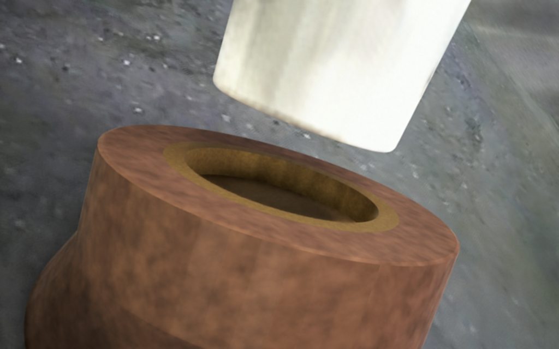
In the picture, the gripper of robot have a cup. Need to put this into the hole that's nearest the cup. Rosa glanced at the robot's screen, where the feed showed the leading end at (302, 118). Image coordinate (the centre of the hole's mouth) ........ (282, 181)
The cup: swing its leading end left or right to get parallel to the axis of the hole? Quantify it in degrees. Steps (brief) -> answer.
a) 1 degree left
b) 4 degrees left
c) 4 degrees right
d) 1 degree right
Leading end at (302, 118)
30 mm back along its center line: (334, 33)
If it were straight, that would be at (328, 30)
The difference has a component of 6.7 px right
At about 3.04 px/mm, that's 6.7 / 3.04 = 2.2 mm
Its back end leans asin(2.2 / 30) = 4° that way, so its leading end points left
=> c
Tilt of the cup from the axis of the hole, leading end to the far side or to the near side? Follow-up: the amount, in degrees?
2 degrees to the near side
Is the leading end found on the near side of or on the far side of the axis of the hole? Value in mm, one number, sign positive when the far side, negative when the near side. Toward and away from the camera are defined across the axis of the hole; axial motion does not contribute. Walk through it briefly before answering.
Leading end at (302, 118), hole at (282, 181)
Gap along the axis ≈ 23.2 mm
Pushed straight in, it lands at (282, 181)
Its miss has a component of 0.0 px to the near side
Scale that way ≈ 0.67 px/mm
Offset = 0.0 / 0.67 = 0.0 mm
=> 0.0
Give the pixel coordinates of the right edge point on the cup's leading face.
(391, 152)
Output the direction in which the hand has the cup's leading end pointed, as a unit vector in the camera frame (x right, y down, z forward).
[-0.35, 0.92, 0.19]
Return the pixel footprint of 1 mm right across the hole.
2.9
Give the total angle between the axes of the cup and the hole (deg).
5
